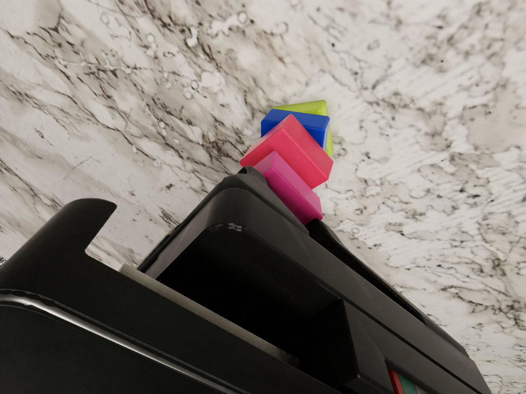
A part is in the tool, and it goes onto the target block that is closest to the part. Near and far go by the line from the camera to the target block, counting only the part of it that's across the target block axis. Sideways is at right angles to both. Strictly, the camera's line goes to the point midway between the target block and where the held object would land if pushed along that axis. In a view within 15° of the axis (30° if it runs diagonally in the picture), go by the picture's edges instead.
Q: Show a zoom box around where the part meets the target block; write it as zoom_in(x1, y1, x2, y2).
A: zoom_in(180, 90, 350, 260)
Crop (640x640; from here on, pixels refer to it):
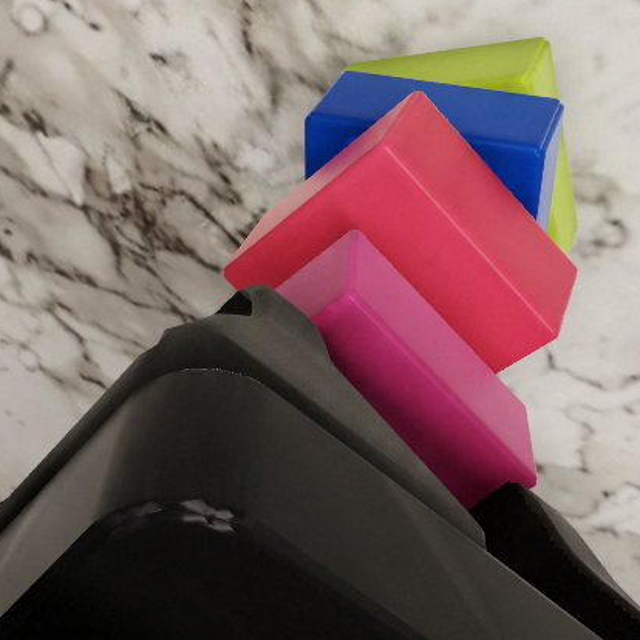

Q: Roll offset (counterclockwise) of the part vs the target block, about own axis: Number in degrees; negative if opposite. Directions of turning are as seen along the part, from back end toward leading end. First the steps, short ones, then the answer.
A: Across its leading end, its midline runs from (246, 462) to (445, 319)
Matched to the target block, that would run from (251, 466) to (441, 315)
So it's rolled about 3° clockwise
Final answer: -3

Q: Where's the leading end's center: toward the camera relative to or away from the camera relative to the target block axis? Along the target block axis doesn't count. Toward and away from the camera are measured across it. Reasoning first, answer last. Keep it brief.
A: Leading end at (341, 394), target block at (383, 305)
Gap along the axis ≈ 12.1 mm
Pushed straight on, it lands at (372, 336)
Its miss has a component of 32.8 px away from the camera
Scale that way ≈ 6.72 px/mm
Offset = 32.8 / 6.72 = 4.9 mm
Final answer: away

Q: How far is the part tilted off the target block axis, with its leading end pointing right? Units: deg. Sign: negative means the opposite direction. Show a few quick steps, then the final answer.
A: Leading end at (341, 394)
10 mm back along its center line: (337, 445)
If it were straight, that would be at (313, 447)
The difference has a component of 20.5 px right
At about 9.37 px/mm, that's 20.5 / 9.37 = 2.2 mm
Its back end leans asin(2.2 / 10) = 13° that way, so its leading end points left
Final answer: -13

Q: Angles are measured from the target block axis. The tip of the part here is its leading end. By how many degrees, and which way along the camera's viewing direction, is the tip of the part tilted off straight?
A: 10° away from the camera

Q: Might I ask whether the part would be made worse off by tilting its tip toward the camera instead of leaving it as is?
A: No

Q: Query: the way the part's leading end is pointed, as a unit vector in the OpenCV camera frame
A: [0.06, -0.55, 0.83]

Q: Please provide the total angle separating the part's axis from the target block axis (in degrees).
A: 16°
